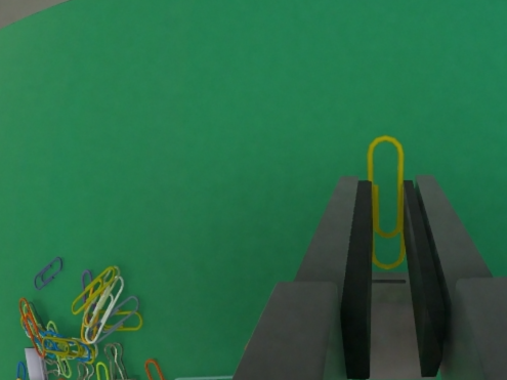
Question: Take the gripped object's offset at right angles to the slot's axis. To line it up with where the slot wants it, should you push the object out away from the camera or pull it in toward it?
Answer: Push out
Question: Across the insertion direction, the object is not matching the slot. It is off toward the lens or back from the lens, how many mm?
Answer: Toward the lens, 2.8 mm.
